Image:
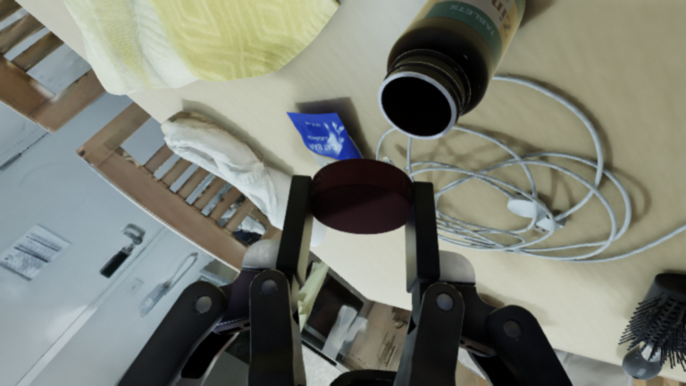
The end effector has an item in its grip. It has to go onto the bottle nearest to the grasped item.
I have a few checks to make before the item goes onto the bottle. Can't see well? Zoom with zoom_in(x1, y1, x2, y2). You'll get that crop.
zoom_in(260, 60, 540, 340)
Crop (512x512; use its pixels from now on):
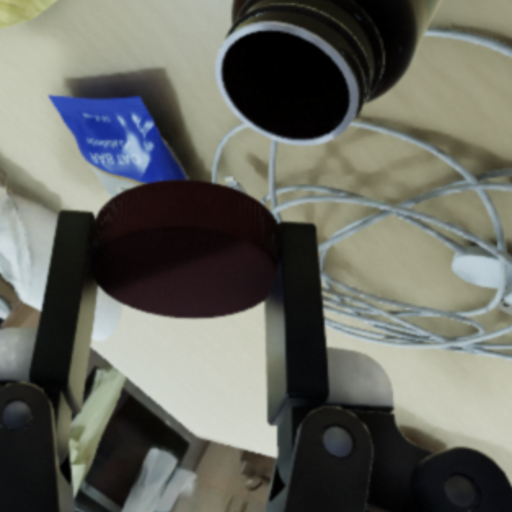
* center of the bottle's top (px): (282, 89)
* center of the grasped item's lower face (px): (186, 237)
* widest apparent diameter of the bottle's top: 152 px
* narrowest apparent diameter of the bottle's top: 112 px
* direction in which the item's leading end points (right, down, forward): [0.08, -0.84, 0.53]
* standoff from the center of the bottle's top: 40 mm
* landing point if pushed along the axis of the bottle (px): (260, 118)

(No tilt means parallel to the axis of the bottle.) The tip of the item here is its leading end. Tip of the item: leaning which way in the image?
Left

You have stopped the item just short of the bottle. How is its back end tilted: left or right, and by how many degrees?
Right, 24°

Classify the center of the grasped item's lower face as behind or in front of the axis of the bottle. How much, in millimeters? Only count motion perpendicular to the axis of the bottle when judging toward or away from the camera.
12 mm behind

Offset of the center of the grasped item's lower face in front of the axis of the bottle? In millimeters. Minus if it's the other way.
-12

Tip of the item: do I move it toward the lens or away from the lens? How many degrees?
Toward the lens, 8°

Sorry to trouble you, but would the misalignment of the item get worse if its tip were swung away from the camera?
Yes
